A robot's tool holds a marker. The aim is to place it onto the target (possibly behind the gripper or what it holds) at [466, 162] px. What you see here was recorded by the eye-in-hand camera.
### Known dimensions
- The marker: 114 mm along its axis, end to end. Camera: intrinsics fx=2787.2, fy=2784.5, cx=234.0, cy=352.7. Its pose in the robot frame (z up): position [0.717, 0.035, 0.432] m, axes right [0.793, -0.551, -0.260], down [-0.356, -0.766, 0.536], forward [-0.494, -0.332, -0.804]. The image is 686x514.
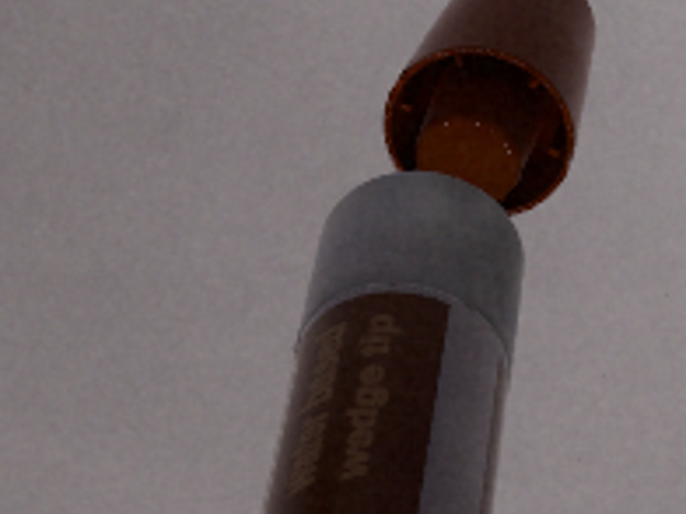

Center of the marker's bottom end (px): (421, 255)
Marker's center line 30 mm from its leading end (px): (383, 478)
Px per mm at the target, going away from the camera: 9.4
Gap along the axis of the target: 21.6 mm
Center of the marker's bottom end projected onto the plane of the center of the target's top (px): (470, 135)
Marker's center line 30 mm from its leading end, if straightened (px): (340, 455)
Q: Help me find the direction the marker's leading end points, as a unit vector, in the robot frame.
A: [-0.06, 0.11, -0.99]
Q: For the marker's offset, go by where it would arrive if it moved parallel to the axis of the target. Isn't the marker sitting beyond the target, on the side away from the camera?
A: No
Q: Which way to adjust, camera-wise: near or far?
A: Far.
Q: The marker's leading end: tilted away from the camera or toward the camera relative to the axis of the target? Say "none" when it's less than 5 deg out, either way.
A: none
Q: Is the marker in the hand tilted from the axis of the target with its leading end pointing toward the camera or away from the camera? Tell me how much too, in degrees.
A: Toward, 1 deg
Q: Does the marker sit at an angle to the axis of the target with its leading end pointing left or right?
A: Left
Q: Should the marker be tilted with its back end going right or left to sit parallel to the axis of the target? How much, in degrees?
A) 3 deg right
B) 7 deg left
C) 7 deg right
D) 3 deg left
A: B
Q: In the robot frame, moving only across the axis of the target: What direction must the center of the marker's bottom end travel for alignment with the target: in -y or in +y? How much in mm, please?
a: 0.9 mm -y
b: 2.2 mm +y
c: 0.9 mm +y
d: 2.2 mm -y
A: d
